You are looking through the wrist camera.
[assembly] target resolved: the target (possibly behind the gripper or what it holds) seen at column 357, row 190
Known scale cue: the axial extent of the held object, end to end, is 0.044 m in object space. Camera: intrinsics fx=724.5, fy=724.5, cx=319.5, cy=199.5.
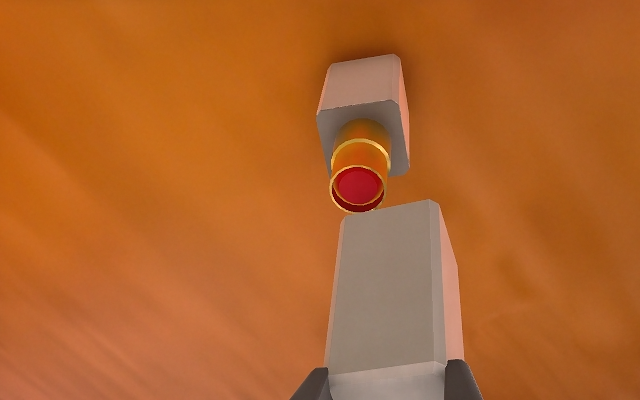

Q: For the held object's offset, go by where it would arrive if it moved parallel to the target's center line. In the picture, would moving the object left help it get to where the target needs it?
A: Yes
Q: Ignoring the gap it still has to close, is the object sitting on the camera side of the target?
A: No
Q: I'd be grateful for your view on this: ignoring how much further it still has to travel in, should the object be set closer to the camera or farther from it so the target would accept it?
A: closer
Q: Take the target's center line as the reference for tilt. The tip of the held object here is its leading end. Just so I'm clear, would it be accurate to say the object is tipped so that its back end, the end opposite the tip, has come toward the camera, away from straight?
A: No
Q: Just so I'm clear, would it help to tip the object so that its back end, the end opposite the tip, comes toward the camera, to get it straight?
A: Yes
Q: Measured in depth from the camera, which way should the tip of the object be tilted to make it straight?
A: Away from the camera
